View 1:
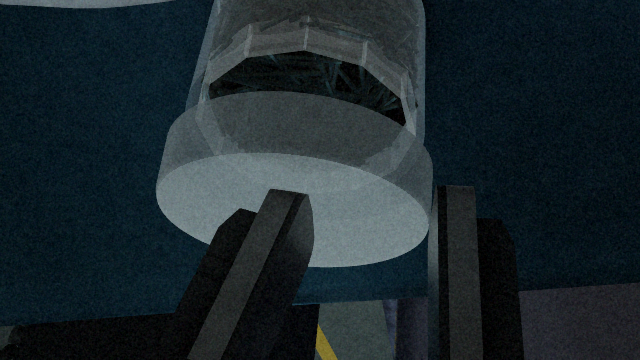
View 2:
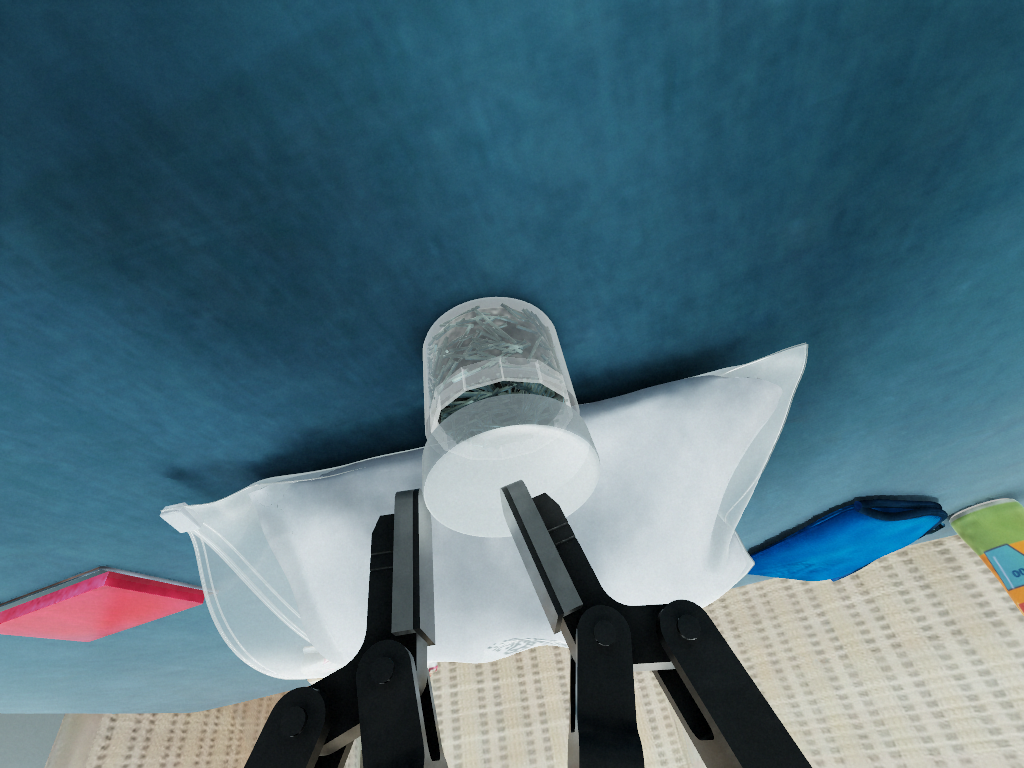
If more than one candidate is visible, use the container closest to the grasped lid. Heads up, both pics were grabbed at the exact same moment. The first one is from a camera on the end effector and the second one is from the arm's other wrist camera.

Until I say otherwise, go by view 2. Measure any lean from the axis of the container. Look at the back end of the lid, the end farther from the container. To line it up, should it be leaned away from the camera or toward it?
Away
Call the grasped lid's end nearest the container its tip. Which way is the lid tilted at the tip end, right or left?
Left
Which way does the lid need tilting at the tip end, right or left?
Right
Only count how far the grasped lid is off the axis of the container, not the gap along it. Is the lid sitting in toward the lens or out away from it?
out
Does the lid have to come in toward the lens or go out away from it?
in
